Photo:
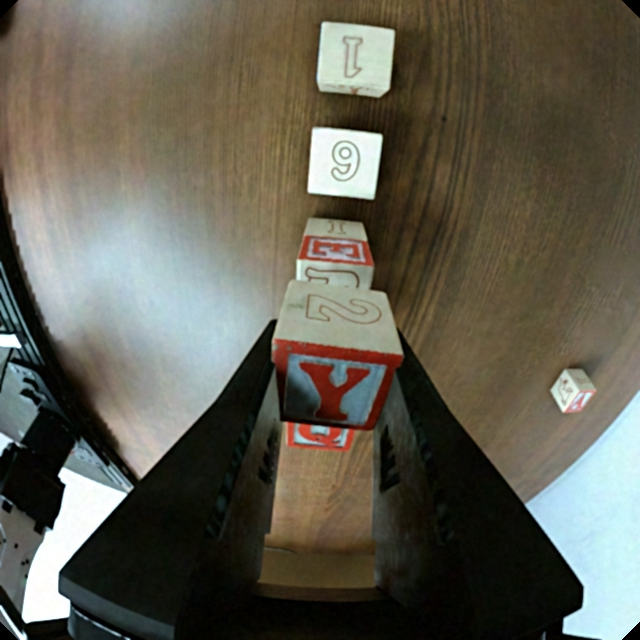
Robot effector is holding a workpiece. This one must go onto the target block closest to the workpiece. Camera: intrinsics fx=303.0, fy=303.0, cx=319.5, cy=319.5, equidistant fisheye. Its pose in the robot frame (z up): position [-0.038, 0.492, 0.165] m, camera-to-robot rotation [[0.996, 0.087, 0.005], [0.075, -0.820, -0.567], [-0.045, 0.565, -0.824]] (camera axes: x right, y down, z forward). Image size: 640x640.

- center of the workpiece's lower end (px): x=331, y=325
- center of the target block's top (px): x=332, y=296
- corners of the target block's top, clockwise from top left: x=297, y=258, x=374, y=266, x=362, y=330, x=294, y=324
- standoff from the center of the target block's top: 2.41 cm
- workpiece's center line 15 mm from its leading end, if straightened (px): x=330, y=355
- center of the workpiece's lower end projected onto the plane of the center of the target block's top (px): x=332, y=289
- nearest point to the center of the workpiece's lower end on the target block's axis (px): x=331, y=333
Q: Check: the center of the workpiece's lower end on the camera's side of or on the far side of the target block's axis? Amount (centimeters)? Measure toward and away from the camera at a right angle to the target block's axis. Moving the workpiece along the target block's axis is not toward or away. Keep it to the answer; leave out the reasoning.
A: 0.32 cm to the camera's side
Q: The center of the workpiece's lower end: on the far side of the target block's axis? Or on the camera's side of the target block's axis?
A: camera's side
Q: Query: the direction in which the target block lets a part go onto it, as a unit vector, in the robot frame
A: [0.00, 0.00, -1.00]
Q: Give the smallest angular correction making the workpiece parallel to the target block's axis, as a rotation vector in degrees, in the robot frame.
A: [1, 0, 0]
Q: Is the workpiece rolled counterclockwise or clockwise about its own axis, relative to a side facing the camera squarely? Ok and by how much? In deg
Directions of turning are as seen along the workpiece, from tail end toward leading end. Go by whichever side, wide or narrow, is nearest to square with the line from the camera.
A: 8 degrees clockwise
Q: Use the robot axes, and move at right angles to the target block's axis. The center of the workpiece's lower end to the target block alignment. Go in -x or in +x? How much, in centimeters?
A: 0.02 cm +x
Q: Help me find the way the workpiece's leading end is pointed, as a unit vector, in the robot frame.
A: [0.00, -0.02, -1.00]
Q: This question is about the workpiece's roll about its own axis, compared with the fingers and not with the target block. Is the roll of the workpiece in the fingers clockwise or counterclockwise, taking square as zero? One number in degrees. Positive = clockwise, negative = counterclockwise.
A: 5
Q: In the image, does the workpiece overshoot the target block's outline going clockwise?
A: Yes.
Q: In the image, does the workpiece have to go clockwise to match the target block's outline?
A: No.
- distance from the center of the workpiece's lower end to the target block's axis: 0.32 cm
